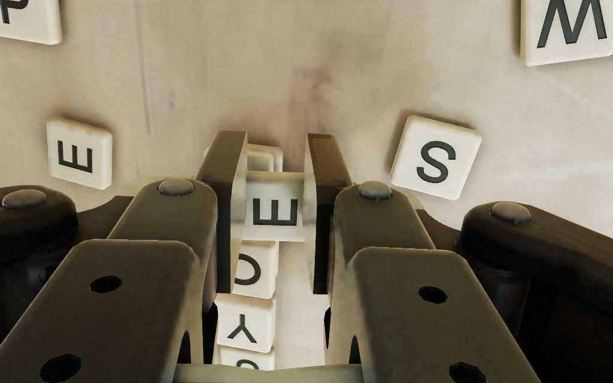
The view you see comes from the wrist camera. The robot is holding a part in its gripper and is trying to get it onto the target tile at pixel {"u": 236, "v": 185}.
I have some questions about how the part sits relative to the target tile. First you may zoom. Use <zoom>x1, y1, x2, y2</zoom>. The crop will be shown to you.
<zoom>140, 80, 380, 320</zoom>
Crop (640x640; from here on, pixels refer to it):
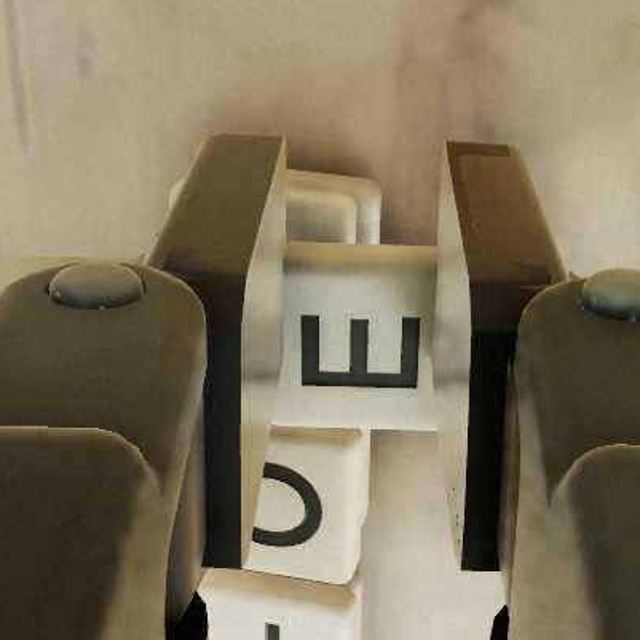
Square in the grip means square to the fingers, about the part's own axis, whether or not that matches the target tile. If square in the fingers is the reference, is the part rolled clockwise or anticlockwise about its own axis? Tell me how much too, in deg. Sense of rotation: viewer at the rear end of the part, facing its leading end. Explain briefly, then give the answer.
Across its leading end, its midline runs from [265, 324] to [460, 331]
Square in the fingers, that would run from [265, 323] to [460, 332]
So it's rolled about 1° anticlockwise
Answer: Anticlockwise, 1°
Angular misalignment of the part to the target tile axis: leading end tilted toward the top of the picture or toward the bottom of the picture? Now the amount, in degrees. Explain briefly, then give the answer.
Leading end at [363, 328]
10 mm back along its center line: [359, 386]
If it were straight, that would be at [336, 376]
The difference has a component of 9.4 px toward the bottom of the picture
At about 9.68 px/mm, that's 9.4 / 9.68 = 1.0 mm
Its rear end leans asin(1.0 / 10) = 6° that way, so its leading end points toward the top of the picture
Answer: Up, 6°
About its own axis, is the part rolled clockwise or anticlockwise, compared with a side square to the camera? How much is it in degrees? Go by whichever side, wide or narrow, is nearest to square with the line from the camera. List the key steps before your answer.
Across its leading end, its midline runs from [265, 324] to [460, 331]
Square to the camera, that would run from [265, 322] to [459, 334]
So it's rolled about 2° anticlockwise
Answer: Anticlockwise, 2°
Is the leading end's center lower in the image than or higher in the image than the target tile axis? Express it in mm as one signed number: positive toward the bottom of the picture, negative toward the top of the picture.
1.3
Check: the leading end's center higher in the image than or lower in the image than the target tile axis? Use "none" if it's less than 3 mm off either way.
none
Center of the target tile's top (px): [255, 281]
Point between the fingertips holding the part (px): [365, 250]
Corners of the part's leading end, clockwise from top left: [263, 238], [466, 246], [454, 409], [267, 404]
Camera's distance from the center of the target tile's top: 12.8 cm
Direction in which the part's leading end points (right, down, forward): [-0.02, -0.51, 0.86]
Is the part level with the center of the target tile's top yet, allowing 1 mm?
No
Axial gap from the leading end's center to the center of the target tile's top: 5.8 mm
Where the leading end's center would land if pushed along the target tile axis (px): [377, 303]
